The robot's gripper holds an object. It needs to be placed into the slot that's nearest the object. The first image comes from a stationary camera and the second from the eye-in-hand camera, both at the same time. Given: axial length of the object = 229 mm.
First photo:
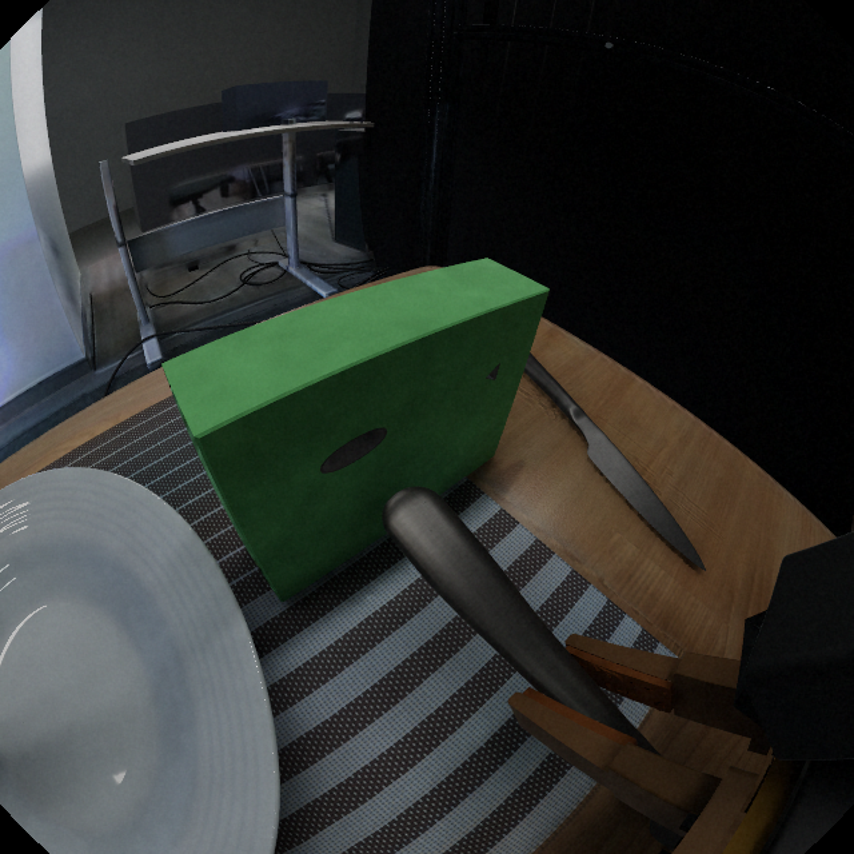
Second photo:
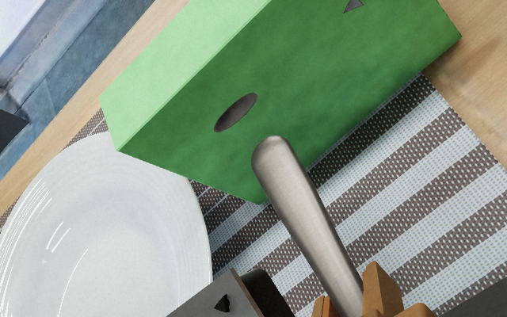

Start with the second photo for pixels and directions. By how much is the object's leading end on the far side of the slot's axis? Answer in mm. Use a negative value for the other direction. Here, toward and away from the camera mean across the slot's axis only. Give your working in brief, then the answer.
The second photo: leading end at (262, 141), slot at (235, 113)
The first photo: leading end at (397, 492), slot at (354, 450)
Let g be the gap along the axis, d the offset away from the second photo's camera, and s the offset to the right in the second photo
s ≈ 4.5 mm
In the second photo it looks 15.3 mm out along the axis: 0.77 g + 0.64 d - 0.01 s = 15.3
In the first photo it looks 0.2 mm across the axis (right is positive): -0.74 d + 0.67 s = 0.2
Solving: g = 16.8 mm, d = 3.8 mm
=> 3.8

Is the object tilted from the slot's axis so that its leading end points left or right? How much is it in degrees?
0°

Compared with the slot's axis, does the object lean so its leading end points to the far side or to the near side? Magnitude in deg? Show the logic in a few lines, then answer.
If it were straight, the object would be seen about 54° from end-on
It's seen about 62° from end-on
Its tail end leans 62 - 54 = 8° to the far side, so its leading end points to the near side
=> near side, 8°
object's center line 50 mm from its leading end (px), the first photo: (512, 628)
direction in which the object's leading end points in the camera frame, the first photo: [-0.62, -0.68, 0.38]
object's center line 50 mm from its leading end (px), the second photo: (320, 245)
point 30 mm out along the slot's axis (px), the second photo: (262, 165)
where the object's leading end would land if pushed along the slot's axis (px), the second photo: (247, 113)
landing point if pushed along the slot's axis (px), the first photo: (362, 457)

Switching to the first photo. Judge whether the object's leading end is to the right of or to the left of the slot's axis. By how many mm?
right, 0.2 mm
